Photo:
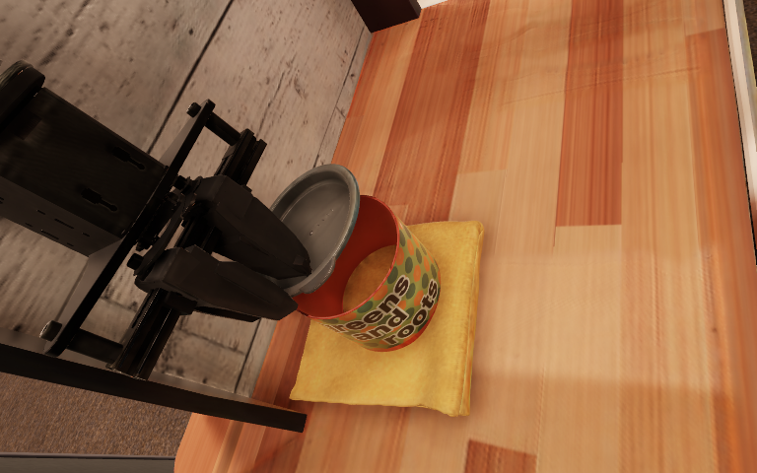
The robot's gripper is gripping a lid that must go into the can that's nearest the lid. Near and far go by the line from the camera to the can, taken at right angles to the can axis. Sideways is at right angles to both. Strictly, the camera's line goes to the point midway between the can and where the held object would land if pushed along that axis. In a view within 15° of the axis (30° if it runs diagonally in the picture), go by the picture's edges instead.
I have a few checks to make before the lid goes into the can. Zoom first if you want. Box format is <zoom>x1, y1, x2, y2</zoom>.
<zoom>220, 120, 470, 370</zoom>
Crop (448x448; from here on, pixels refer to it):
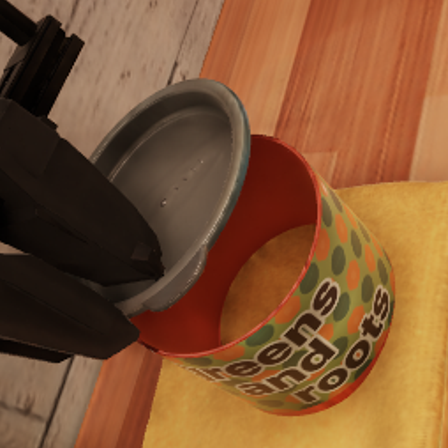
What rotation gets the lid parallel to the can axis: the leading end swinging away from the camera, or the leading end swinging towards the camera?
Away
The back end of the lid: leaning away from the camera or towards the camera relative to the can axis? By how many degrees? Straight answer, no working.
8° away
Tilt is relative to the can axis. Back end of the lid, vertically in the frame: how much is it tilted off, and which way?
5°, down
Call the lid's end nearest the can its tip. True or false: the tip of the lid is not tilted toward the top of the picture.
False
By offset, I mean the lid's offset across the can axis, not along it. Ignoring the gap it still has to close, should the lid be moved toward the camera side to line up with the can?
Yes
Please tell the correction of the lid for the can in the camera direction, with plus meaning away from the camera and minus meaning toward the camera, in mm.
-6.5 mm
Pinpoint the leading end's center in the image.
(161, 205)
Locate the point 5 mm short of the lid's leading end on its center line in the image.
(146, 195)
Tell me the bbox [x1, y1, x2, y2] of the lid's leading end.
[85, 109, 246, 310]
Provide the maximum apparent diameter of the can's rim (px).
239
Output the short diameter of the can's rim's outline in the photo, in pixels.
171
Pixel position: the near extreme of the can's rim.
(285, 297)
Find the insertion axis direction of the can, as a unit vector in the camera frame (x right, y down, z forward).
[0.48, 0.47, 0.75]
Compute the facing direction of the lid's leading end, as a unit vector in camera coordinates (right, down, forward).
[0.61, 0.45, 0.65]
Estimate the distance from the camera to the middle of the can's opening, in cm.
20.1 cm
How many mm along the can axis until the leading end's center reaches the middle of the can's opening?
14.5 mm
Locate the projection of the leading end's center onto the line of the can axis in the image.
(177, 212)
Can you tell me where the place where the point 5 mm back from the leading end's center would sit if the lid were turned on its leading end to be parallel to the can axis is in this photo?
(148, 195)
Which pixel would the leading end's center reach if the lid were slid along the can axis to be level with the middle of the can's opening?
(193, 231)
